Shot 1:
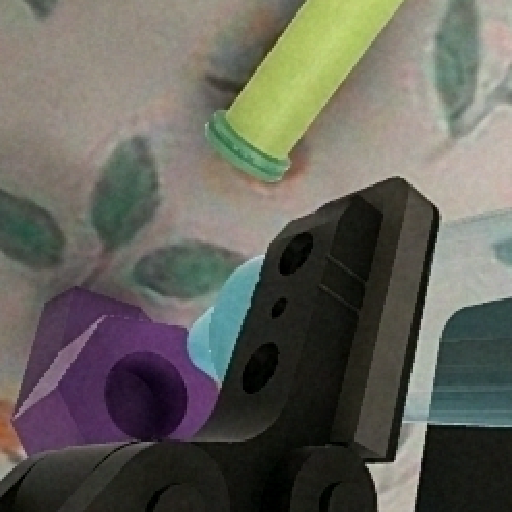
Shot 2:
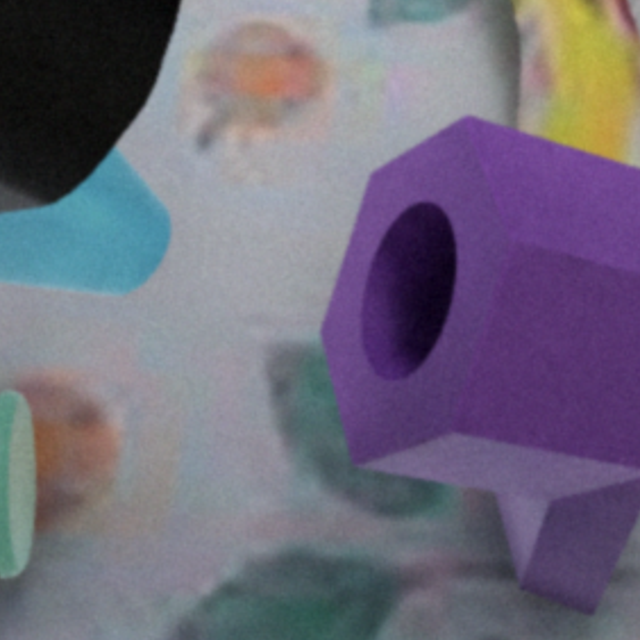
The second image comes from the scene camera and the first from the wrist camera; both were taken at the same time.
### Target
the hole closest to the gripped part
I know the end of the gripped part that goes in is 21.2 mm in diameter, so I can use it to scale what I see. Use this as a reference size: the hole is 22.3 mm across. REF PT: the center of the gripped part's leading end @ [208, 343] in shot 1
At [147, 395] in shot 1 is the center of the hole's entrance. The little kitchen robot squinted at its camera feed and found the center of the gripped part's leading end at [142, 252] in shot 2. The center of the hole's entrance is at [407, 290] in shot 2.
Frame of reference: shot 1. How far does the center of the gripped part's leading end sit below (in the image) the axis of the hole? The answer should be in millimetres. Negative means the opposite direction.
-2.6
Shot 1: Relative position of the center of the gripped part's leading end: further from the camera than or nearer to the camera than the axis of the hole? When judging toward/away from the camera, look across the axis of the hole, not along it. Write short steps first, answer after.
Shot 1: leading end at [208, 343], hole at [147, 395]
Shot 2: leading end at [142, 252], hole at [407, 290]
Let g be the gap along the axis, d the offset away from shot 1's camera, and s the offset downward in shot 1
s ≈ -2.6 mm
In shot 1 it looks 15.9 mm out along the axis: 0.51 g + 0.86 d + 0.01 s = 15.9
In shot 2 it looks 29.5 mm out along the axis: 0.88 g + 0.48 d - 0.04 s = 29.5
Solving: g = 34.4 mm, d = -1.9 mm
Final answer: Nearer
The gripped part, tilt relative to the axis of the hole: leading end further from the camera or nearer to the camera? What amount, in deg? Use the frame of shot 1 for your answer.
8° further
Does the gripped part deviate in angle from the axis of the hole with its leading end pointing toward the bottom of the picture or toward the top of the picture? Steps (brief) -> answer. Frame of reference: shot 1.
Leading end at [208, 343]
50 mm back along its center line: [370, 329]
If it were straight, that would be at [359, 247]
The difference has a component of 74.2 px toward the bottom of the picture
At about 6.03 px/mm, that's 74.2 / 6.03 = 12.3 mm
Its rear end leans asin(12.3 / 50) = 14° that way, so its leading end points toward the top of the picture
Final answer: Up
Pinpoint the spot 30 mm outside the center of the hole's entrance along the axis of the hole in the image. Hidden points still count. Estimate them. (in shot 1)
[210, 356]
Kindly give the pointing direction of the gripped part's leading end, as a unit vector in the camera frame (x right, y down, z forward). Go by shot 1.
[-0.65, 0.19, 0.73]
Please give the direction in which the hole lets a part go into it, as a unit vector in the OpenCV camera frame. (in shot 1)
[-0.62, 0.45, 0.64]
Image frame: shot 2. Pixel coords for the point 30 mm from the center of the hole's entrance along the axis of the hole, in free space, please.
[181, 235]
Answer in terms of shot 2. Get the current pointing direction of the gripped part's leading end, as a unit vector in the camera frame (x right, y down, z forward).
[0.67, 0.47, 0.58]
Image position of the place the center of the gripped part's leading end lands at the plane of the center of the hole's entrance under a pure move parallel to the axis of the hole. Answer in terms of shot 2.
[409, 314]
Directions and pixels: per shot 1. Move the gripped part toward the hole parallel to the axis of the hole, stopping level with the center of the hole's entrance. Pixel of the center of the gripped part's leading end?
[135, 390]
